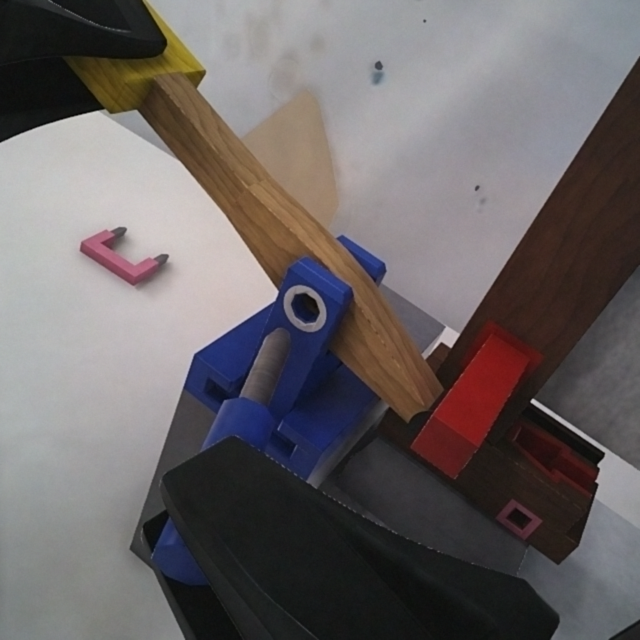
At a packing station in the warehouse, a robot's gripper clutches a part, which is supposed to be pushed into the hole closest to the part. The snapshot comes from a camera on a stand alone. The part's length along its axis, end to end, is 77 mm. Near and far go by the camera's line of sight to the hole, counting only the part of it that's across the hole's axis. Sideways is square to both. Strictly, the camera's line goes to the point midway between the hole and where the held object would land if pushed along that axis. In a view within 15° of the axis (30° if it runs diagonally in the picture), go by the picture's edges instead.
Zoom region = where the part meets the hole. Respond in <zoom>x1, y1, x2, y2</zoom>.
<zoom>210, 250, 380, 420</zoom>
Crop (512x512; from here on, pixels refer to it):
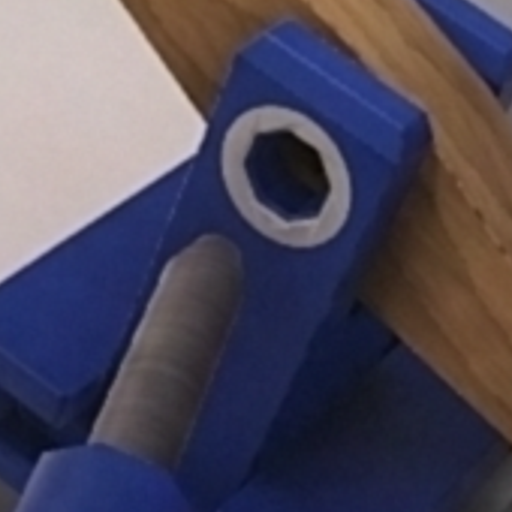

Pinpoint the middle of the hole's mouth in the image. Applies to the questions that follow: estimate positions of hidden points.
[285, 176]

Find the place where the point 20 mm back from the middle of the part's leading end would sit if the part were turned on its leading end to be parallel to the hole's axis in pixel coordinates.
[94, 342]

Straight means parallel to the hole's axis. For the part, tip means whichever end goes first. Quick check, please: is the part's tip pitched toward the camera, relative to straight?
No

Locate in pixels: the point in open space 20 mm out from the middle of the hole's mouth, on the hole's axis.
[170, 259]

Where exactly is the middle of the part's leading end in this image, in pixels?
[218, 251]

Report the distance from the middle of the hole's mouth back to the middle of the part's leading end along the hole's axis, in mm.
9.9

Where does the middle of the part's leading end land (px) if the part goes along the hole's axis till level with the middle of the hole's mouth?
[272, 211]

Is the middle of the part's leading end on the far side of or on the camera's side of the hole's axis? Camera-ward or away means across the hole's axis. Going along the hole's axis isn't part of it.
far side

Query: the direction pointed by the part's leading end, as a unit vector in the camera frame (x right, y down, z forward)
[0.22, -0.61, 0.76]

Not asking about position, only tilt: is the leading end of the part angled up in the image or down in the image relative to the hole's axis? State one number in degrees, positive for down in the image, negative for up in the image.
-20.2

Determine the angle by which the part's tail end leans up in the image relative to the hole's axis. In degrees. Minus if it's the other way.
-20.2

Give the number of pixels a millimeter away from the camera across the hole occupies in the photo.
7.6

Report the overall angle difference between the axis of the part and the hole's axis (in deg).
20.8
